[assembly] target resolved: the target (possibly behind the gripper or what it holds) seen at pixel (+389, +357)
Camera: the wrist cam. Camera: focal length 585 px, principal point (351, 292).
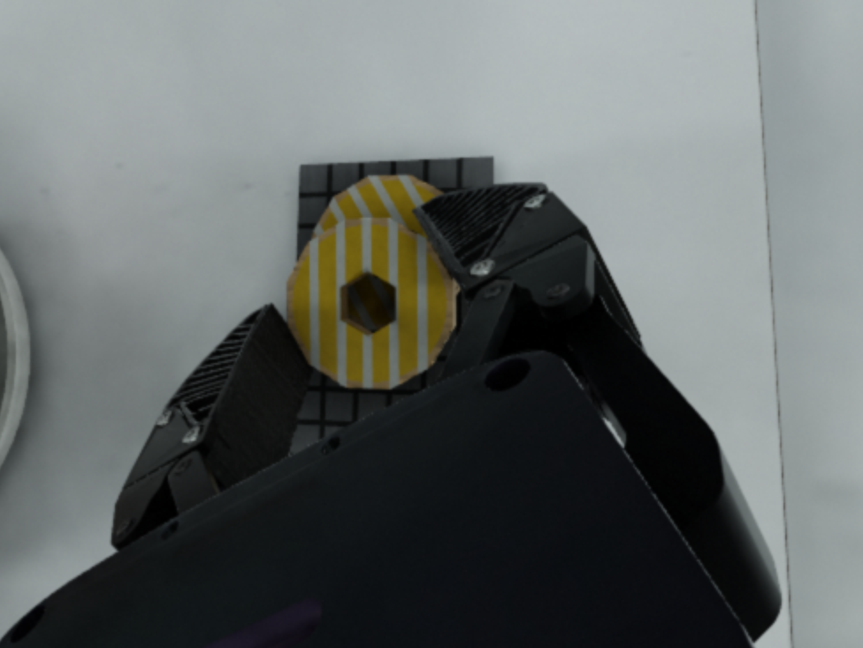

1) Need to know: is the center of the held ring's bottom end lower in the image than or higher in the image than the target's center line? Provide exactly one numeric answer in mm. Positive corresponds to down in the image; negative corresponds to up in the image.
-18.2
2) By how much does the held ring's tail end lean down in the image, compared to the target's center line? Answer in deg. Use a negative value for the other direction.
8
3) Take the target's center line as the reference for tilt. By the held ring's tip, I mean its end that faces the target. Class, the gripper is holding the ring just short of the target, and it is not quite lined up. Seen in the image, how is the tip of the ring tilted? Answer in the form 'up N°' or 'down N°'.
up 8°
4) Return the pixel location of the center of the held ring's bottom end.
(374, 302)
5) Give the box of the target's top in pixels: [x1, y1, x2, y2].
[284, 155, 495, 581]
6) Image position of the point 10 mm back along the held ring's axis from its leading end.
(367, 303)
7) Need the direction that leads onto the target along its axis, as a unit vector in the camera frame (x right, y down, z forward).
[0.20, 0.11, 0.97]
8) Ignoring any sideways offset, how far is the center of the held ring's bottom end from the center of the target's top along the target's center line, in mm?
Can't tell exactly when looking along the axis: about 0 to 21 mm. A look from the side would settle it.
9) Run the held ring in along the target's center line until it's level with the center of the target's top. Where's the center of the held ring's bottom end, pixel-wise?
(381, 306)
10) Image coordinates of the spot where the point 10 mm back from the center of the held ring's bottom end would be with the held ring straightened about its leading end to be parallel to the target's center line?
(368, 299)
